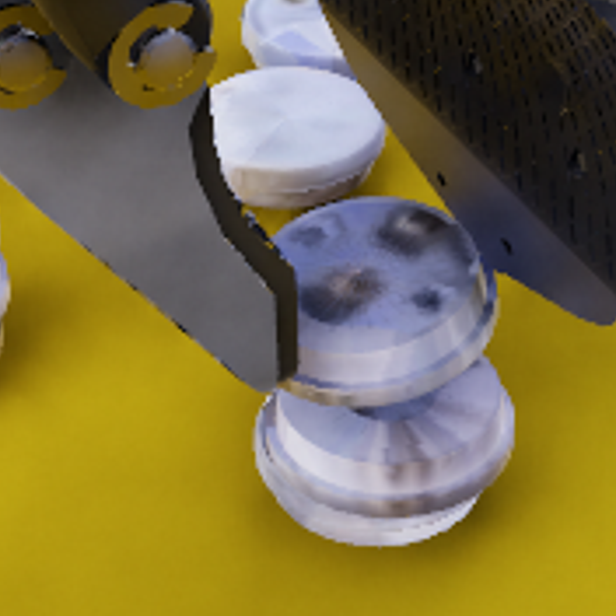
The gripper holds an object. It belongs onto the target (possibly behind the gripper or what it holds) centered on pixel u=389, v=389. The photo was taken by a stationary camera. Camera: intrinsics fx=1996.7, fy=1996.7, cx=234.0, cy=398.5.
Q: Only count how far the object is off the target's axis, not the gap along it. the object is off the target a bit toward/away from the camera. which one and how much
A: away, 1.9 mm
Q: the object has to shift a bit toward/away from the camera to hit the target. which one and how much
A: toward, 1.9 mm
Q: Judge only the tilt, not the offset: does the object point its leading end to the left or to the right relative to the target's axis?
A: right
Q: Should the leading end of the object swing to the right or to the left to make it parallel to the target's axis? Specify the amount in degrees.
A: 7° left
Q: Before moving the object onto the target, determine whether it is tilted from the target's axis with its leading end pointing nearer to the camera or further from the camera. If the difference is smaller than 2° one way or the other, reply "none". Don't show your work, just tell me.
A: further
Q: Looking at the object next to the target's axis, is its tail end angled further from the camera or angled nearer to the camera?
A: nearer
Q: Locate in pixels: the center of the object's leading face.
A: [370, 319]
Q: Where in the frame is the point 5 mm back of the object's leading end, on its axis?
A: [364, 283]
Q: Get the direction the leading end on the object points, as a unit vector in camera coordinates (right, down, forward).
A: [0.17, 0.69, 0.70]
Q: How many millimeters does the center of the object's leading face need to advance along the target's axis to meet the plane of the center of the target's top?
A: 7.7 mm
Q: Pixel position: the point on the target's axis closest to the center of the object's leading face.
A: [390, 331]
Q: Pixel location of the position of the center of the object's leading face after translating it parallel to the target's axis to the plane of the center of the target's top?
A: [370, 377]
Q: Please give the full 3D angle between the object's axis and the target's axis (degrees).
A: 9
